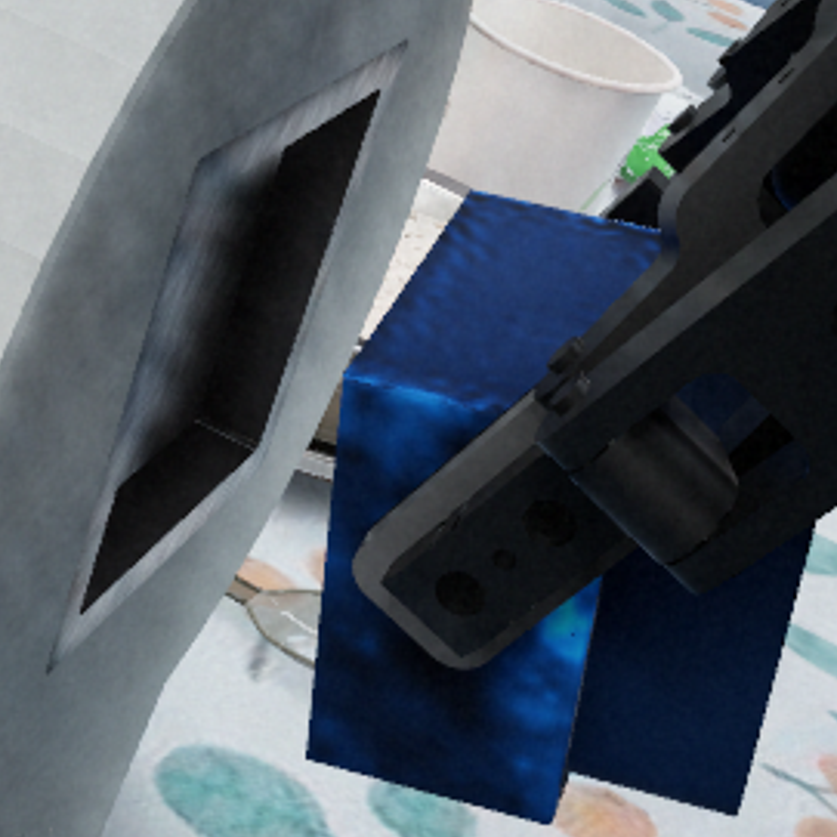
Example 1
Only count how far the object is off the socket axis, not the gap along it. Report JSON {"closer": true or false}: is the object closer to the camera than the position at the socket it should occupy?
{"closer": false}
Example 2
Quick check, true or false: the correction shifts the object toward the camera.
True
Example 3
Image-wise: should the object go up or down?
Up
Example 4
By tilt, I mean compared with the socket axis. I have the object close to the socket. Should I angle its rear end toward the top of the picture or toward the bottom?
Bottom
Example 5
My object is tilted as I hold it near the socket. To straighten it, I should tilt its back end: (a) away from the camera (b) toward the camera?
a
